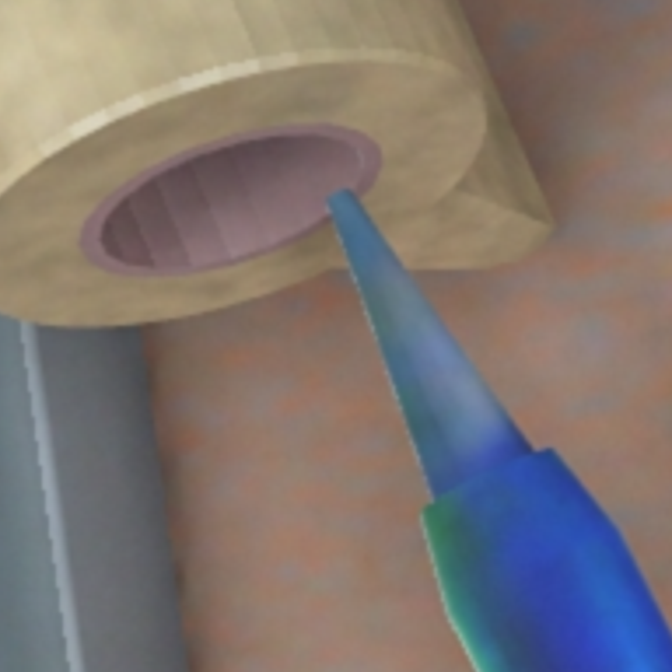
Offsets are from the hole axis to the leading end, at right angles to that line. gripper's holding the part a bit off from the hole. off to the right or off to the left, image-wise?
to the right
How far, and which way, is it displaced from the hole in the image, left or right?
5.6 mm right
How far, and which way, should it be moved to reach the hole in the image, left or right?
5.6 mm left
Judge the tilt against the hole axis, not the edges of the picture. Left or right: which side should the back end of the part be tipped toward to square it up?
Left
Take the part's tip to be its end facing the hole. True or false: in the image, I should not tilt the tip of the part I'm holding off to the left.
True
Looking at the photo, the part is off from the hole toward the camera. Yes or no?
No
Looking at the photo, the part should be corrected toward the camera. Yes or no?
Yes
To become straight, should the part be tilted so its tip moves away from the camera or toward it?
It should be tilted so its tip moves away from the camera.
